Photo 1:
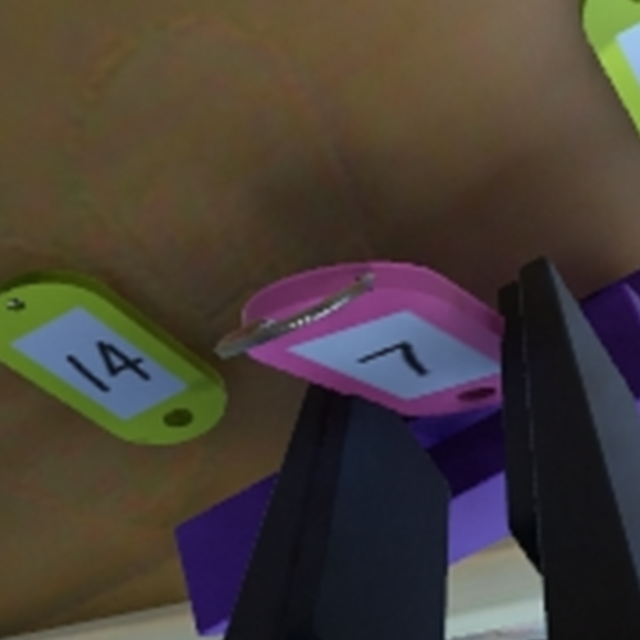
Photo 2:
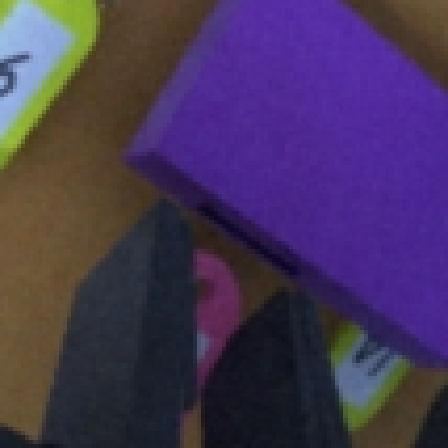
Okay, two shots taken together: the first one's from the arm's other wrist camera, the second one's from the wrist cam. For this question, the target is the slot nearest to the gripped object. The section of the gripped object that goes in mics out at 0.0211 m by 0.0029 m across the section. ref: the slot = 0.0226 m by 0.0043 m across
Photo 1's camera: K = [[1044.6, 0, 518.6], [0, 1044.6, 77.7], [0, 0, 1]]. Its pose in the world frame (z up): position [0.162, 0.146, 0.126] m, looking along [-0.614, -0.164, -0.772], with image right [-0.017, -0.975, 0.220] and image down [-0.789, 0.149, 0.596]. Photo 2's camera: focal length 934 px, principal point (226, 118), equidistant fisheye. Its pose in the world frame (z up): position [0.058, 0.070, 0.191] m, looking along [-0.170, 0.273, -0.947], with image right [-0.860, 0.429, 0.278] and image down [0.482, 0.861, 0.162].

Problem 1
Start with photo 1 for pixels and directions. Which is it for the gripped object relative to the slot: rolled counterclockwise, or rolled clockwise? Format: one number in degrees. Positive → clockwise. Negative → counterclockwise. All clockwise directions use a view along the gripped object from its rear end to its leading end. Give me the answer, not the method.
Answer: 12

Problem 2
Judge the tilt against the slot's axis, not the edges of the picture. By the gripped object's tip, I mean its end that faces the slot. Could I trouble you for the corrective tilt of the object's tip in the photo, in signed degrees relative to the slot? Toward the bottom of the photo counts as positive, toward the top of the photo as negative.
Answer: -2°

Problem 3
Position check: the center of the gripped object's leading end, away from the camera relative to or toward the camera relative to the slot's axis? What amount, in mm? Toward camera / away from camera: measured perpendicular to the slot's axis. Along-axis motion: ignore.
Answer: Toward, 4.7 mm

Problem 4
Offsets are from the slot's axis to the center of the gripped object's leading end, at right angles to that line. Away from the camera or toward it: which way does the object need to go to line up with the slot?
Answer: away

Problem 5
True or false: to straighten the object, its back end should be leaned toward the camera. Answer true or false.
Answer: true

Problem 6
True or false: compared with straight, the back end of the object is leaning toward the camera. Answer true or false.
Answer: false

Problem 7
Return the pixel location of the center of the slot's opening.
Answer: (474, 405)

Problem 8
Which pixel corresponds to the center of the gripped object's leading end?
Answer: (494, 392)

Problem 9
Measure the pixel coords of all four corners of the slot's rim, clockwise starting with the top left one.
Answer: (399, 428), (538, 352), (550, 381), (409, 457)

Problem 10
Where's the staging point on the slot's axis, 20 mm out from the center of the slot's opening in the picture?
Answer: (415, 383)

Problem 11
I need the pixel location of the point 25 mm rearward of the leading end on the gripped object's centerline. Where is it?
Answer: (410, 349)

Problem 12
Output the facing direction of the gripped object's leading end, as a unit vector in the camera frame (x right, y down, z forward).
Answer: [0.36, 0.44, 0.82]

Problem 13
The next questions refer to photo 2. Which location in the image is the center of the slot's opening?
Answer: (249, 241)

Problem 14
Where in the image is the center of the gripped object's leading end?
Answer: (215, 257)

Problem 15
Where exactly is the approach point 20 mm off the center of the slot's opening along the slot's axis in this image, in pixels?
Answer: (196, 340)

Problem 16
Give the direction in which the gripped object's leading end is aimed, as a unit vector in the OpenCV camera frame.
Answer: [0.48, -0.82, 0.31]

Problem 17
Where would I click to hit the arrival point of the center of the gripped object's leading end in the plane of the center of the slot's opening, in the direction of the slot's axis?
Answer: (232, 225)

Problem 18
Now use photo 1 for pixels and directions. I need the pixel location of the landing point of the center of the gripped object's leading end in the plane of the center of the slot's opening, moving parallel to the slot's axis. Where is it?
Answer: (510, 399)

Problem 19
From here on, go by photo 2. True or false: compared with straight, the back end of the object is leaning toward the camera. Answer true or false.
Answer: false

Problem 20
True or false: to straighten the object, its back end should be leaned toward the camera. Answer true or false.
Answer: true
